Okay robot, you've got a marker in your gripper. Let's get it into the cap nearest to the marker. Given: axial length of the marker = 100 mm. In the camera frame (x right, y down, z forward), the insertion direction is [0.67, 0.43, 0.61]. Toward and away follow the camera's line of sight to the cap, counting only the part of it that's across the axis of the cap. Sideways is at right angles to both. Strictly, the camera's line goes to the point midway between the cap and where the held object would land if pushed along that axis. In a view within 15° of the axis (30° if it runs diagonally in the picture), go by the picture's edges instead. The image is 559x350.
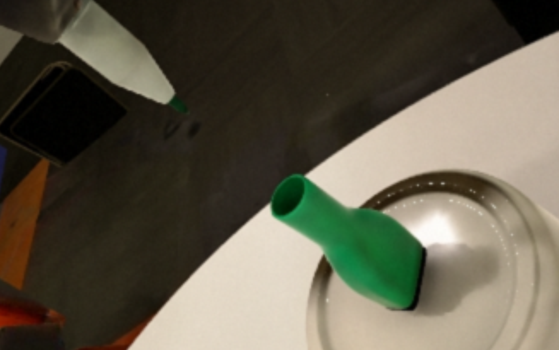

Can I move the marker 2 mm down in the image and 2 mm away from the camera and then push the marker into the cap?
No. That move goes the wrong way. Swing the marker's back end 4 degrees down in the image and 2 degrees towards the camera, pivoting on its leading end. Move the marker 2 mm down in the image and 2 mm towards the camera. Then guide it straight in.
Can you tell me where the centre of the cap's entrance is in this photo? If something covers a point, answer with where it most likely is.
(288, 196)
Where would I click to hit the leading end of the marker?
(190, 114)
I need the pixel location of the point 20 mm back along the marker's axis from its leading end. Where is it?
(98, 39)
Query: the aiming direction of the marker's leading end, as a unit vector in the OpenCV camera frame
[0.64, 0.50, 0.58]
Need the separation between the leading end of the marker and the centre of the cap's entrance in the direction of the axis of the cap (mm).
27 mm
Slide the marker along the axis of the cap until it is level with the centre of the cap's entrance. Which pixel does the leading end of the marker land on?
(288, 183)
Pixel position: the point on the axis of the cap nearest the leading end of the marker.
(187, 127)
